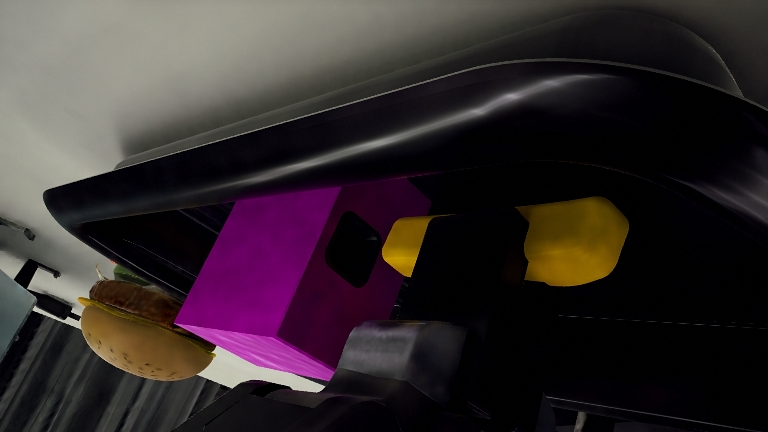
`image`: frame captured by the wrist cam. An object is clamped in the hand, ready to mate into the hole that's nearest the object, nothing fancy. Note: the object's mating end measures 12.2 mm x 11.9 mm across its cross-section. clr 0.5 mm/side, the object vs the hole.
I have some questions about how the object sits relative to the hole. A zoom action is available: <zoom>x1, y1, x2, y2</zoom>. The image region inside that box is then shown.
<zoom>220, 72, 580, 432</zoom>
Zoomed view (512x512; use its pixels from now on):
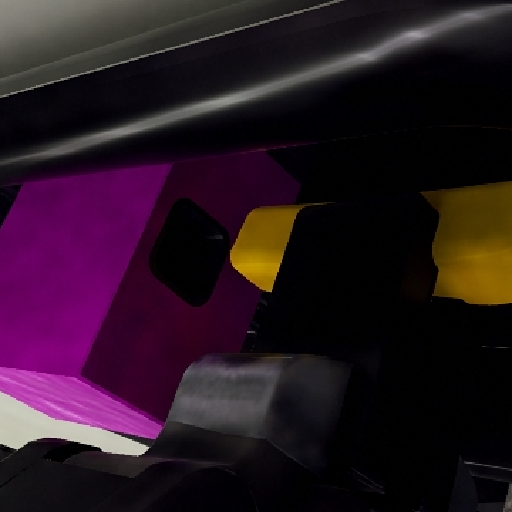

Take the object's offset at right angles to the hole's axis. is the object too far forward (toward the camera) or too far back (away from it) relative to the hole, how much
too far back, 4.2 mm

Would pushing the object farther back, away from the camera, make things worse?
Yes

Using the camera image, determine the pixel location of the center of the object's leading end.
(250, 251)

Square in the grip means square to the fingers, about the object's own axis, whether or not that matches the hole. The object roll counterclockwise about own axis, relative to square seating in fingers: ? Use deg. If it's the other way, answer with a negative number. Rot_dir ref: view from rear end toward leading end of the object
-2

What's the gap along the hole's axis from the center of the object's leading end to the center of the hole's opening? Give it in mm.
9.8 mm

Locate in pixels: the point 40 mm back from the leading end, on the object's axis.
(466, 243)

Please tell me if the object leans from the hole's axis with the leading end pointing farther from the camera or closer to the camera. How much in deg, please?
0 degrees

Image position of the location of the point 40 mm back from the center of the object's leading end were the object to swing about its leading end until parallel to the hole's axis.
(467, 245)

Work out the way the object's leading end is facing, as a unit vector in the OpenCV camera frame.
[-0.70, 0.06, 0.71]

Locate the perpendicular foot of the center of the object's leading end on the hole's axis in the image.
(232, 251)

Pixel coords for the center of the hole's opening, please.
(191, 252)

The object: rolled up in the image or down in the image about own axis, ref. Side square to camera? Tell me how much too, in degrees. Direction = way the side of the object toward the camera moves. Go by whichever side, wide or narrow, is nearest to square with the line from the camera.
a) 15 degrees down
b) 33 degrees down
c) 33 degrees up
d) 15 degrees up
c
